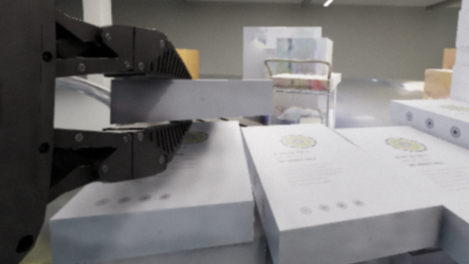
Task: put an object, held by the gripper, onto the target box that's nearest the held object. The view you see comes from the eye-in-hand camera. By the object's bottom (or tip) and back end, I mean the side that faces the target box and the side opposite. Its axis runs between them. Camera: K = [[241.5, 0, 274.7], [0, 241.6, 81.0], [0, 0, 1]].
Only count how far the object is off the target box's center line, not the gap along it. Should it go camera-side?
Yes.
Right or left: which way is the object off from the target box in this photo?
It's off to the right.
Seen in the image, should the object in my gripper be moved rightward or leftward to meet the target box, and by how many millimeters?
Leftward, 6.7 mm
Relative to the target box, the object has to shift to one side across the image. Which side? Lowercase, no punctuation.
left
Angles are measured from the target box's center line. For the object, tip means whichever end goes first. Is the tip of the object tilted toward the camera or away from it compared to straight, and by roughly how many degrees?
Toward the camera, 11°
